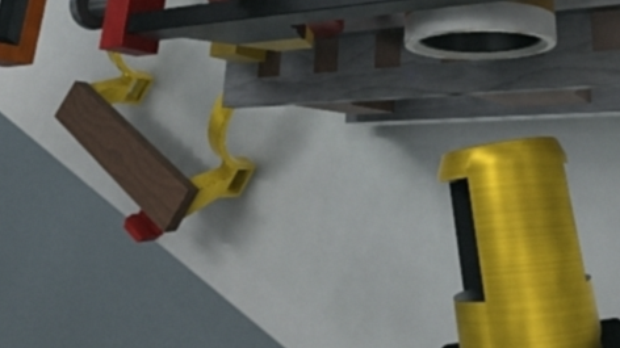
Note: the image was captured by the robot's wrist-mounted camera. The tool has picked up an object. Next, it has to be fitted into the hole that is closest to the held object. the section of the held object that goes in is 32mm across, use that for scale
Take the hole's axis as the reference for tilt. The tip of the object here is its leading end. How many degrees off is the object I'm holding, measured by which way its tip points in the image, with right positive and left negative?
-7.7°

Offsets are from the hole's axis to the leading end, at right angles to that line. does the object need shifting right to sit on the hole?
no

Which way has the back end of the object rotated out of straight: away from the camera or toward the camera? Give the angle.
Toward the camera, 2.7°

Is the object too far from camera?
No

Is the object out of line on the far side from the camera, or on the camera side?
On the camera side, 5.4 mm.

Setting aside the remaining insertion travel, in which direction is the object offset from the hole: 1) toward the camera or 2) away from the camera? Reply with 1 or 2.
1
